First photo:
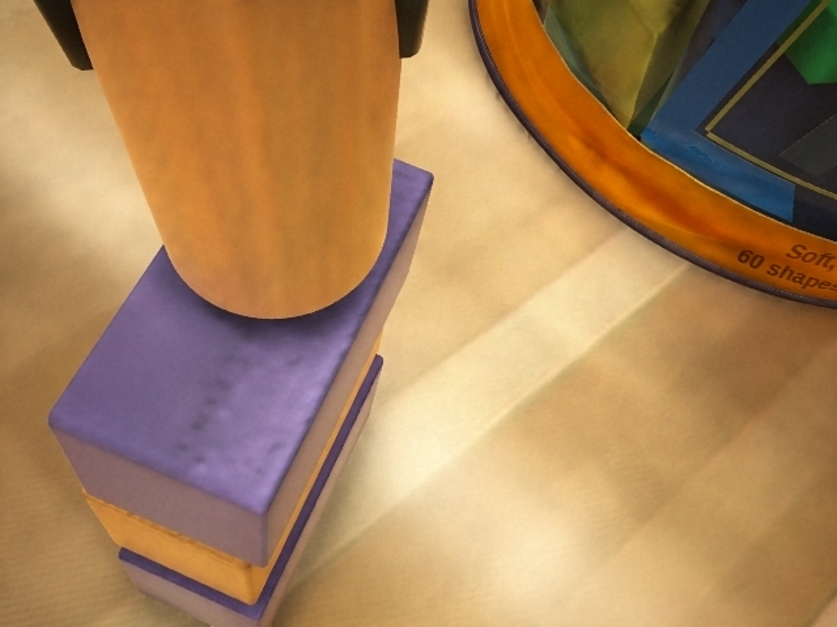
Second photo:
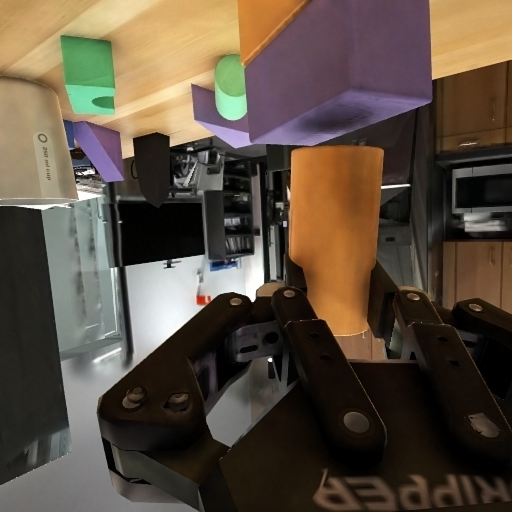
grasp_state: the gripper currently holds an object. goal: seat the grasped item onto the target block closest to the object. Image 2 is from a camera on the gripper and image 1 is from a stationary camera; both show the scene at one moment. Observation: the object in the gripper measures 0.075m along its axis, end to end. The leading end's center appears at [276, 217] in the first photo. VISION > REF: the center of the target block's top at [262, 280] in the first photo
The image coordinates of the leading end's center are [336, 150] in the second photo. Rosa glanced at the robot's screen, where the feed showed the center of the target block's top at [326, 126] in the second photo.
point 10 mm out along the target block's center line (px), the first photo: [261, 249]
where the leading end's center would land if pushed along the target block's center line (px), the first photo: [277, 254]
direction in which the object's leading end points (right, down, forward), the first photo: [-0.08, 0.41, 0.91]
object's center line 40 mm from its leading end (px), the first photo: [253, 58]
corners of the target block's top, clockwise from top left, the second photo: [248, 144], [351, 91], [434, 102], [312, 146]
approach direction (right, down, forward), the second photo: [-0.06, -0.99, -0.10]
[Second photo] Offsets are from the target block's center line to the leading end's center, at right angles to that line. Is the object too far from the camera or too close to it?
Too close to the camera, by 4.8 mm.
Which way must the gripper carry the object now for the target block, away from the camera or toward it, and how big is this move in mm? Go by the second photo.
Away from the camera, 4.8 mm.
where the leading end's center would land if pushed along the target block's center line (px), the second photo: [335, 122]
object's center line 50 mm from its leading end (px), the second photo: [330, 265]
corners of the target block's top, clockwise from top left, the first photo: [257, 100], [437, 171], [268, 515], [41, 417]
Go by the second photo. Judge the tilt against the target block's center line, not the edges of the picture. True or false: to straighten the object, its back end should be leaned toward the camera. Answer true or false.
true
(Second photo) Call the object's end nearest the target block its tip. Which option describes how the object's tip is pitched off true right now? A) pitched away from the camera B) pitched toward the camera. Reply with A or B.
B
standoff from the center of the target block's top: 11.5 mm
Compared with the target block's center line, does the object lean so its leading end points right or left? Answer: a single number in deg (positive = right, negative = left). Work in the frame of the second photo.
5.2
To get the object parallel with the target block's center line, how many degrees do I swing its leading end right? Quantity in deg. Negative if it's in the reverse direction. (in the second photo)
-5.2
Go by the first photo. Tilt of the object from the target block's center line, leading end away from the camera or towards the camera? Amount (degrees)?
away, 4.9°
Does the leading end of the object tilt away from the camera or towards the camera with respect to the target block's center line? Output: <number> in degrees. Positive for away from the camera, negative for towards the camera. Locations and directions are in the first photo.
4.9
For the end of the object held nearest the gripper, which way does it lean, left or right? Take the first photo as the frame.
left
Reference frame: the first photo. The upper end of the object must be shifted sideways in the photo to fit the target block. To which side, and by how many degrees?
Right, 4.2°
